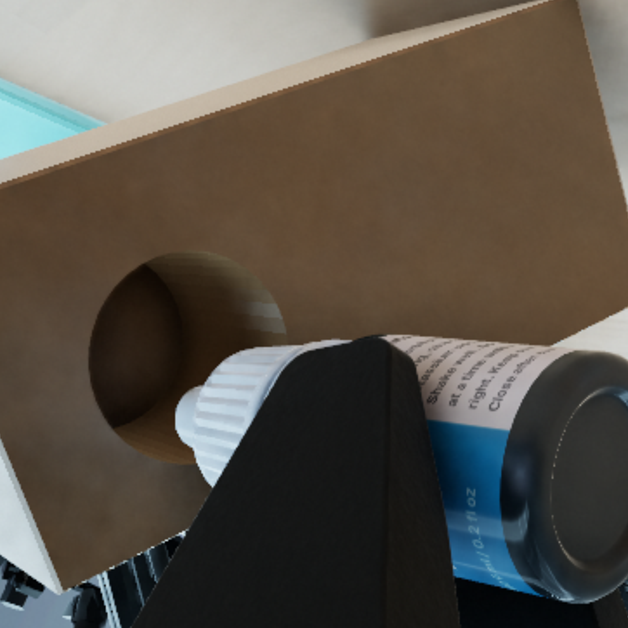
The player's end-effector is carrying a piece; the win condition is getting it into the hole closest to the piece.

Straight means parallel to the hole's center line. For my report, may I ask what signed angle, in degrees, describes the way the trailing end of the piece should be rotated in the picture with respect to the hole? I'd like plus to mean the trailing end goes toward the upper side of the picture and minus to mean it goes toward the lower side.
-3.7°
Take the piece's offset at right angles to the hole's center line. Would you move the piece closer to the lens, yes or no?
No
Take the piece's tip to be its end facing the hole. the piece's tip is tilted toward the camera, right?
yes
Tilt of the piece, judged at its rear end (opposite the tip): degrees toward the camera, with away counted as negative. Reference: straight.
-15.0°
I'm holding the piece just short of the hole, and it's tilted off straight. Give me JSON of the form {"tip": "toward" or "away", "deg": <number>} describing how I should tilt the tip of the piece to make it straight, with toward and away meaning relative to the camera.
{"tip": "away", "deg": 15.0}
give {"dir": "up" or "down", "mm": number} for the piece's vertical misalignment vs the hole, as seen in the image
{"dir": "down", "mm": 5.5}
